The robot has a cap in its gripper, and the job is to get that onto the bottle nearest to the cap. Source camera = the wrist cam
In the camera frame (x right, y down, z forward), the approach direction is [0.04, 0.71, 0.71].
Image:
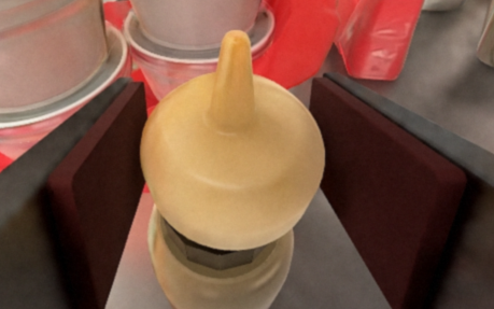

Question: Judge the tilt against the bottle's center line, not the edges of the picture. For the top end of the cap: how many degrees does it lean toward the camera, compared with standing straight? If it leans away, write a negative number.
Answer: +3.9°

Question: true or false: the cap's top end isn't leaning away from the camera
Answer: true

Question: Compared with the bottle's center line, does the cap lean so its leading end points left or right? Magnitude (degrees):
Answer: left, 0.4°

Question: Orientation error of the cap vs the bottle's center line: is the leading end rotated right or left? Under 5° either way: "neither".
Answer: neither

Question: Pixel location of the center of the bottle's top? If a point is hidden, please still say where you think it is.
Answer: [220, 189]

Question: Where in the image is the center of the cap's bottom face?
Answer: [228, 165]

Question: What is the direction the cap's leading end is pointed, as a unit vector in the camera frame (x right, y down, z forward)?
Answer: [0.04, 0.65, 0.75]

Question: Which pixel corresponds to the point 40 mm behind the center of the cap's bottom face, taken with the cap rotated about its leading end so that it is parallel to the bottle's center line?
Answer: [234, 31]

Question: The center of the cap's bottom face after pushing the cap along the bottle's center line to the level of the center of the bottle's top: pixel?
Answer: [227, 191]
